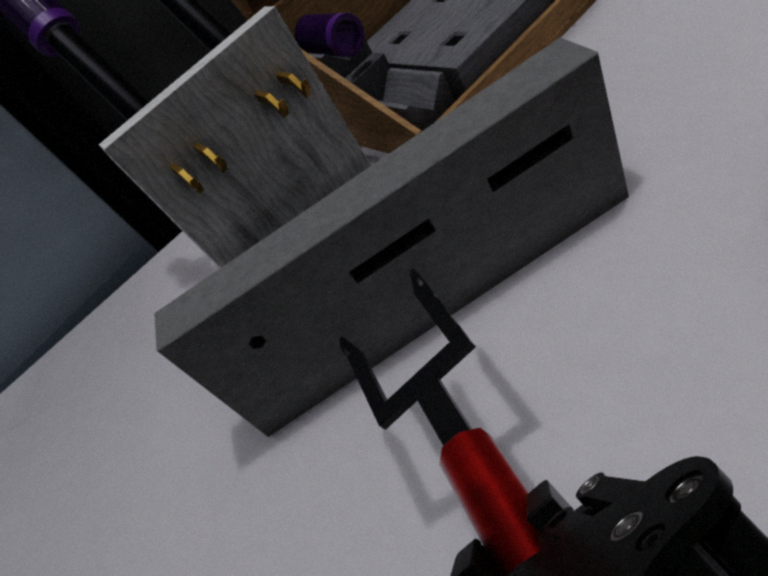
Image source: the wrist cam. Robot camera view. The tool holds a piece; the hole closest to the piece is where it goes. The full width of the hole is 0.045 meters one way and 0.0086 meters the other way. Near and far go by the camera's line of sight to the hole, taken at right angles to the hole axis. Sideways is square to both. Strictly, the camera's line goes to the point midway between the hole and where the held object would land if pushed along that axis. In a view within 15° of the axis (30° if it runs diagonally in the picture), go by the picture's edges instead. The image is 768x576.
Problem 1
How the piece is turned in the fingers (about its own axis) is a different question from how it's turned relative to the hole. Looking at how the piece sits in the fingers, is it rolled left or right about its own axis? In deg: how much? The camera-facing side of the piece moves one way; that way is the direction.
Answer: 0 degrees

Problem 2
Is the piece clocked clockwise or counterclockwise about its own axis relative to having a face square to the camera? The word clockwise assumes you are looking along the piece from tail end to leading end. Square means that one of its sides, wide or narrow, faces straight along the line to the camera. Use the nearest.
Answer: Counterclockwise

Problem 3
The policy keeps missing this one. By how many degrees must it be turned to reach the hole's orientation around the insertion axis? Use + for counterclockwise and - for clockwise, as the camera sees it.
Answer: -12°

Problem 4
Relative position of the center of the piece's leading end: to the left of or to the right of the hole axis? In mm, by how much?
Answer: Left, 18.6 mm

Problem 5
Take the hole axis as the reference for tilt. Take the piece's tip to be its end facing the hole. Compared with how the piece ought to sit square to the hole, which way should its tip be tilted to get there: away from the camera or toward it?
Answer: Toward it

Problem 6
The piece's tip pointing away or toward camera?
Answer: away

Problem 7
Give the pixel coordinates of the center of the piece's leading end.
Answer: (378, 306)

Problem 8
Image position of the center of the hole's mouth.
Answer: (392, 251)

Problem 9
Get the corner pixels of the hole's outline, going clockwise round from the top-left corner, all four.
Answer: (348, 272), (429, 217), (436, 230), (357, 283)

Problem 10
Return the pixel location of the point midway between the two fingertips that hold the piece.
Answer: (525, 547)

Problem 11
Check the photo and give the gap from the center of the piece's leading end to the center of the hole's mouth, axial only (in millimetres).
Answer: 30.2 mm

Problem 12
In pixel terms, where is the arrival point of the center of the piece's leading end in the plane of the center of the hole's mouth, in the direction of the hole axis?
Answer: (356, 268)
